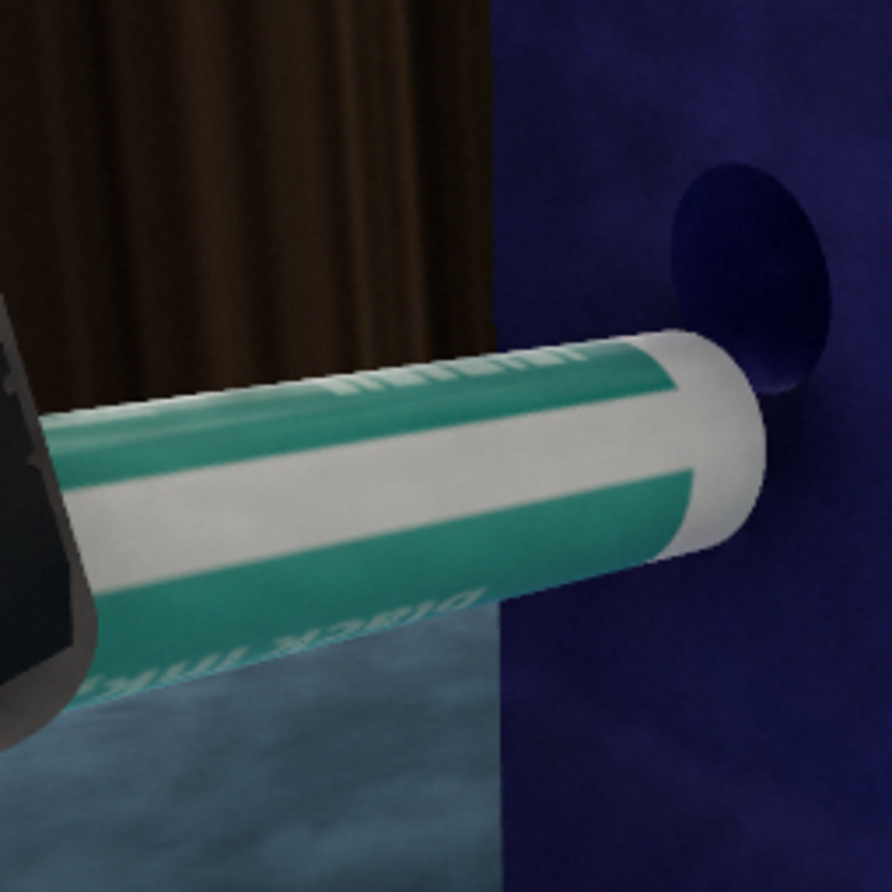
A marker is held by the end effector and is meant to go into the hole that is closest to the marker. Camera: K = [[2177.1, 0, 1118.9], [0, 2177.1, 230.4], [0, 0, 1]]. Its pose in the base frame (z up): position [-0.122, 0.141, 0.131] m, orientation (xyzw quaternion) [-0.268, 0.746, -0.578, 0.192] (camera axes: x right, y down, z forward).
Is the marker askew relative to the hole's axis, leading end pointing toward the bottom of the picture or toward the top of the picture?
down

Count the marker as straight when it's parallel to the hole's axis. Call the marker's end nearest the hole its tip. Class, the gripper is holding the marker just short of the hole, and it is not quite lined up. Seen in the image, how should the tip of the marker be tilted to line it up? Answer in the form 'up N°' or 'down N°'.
up 6°

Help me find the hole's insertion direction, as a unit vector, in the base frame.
[0.00, -1.00, 0.00]

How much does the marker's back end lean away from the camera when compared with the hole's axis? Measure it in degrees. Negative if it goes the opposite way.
-8

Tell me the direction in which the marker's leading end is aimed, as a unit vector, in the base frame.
[0.08, -0.99, -0.15]

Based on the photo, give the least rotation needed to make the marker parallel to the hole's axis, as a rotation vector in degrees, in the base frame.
[-9, 0, -5]

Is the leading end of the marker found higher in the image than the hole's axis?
no

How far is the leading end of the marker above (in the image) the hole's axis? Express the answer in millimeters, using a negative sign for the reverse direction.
-11

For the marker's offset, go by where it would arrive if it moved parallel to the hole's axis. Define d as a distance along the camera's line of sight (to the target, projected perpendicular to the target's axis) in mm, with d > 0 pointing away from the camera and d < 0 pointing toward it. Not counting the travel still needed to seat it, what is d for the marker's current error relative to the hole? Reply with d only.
5

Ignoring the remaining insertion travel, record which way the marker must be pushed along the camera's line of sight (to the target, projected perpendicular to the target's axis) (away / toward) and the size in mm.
Toward, 5 mm
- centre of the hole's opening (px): (748, 278)
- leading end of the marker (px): (686, 439)
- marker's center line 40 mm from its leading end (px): (227, 527)
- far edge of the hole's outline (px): (677, 302)
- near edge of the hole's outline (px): (823, 253)
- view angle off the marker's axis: 45°
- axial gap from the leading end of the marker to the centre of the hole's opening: 7 mm
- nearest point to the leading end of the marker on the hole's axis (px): (682, 296)
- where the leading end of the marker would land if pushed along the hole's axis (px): (751, 417)
